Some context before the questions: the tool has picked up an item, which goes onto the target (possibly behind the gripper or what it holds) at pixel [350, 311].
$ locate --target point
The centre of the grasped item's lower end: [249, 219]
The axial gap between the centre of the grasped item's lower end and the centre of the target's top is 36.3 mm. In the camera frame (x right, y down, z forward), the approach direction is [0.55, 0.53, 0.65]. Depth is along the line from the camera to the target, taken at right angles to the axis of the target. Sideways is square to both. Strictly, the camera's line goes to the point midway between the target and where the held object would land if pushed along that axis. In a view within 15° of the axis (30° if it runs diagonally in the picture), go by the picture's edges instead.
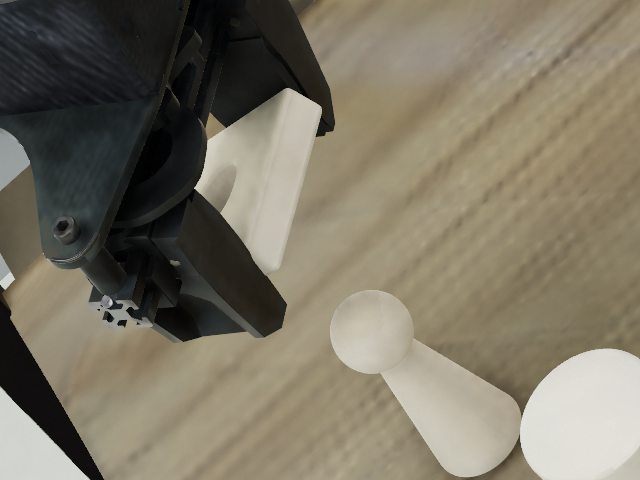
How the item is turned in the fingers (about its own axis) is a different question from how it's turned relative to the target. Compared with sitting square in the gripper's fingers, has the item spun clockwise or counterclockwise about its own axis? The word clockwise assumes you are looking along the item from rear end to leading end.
Clockwise

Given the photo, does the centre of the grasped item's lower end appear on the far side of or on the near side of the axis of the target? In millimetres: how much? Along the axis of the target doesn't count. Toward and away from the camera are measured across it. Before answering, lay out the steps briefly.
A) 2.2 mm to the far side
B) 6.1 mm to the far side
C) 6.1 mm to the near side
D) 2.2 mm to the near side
Leading end at [249, 219], target at [350, 311]
Gap along the axis ≈ 36.3 mm
Pushed straight on, it lands at [335, 301]
Its miss has a component of 17.1 px to the far side
Scale that way ≈ 2.82 px/mm
Offset = 17.1 / 2.82 = 6.1 mm
Answer: B

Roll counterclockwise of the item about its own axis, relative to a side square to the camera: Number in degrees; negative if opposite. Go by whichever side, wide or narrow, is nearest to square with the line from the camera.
32

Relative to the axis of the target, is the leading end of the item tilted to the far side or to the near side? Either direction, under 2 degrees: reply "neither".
Near side

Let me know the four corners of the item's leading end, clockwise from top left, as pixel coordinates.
[219, 173], [325, 105], [283, 270], [174, 329]

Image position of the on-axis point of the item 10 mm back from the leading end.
[212, 199]

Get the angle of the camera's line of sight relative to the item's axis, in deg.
68

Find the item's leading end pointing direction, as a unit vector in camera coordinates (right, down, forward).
[0.80, 0.44, 0.40]

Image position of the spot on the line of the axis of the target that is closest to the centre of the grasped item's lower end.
[263, 228]
